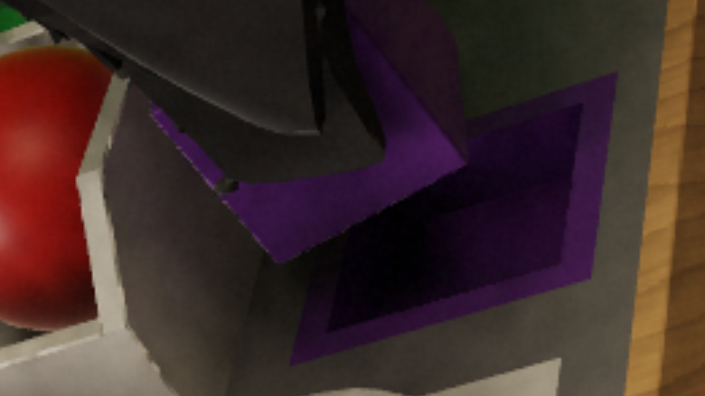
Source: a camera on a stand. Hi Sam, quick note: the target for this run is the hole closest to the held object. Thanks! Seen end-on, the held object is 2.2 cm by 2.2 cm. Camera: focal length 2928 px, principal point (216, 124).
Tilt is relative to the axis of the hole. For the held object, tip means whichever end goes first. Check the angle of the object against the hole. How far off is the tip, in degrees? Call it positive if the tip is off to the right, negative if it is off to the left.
+5.9°
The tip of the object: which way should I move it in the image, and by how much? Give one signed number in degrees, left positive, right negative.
5.9°
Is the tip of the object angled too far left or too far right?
Too far right
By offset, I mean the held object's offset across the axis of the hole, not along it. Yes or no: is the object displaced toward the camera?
No
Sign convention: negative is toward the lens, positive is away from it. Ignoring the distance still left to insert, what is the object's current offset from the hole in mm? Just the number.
5.7
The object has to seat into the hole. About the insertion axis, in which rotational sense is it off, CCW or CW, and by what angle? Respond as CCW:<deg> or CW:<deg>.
CCW:11.3
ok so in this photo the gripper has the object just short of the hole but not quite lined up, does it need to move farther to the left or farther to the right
farther to the right
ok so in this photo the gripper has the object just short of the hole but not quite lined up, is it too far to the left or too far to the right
too far to the left
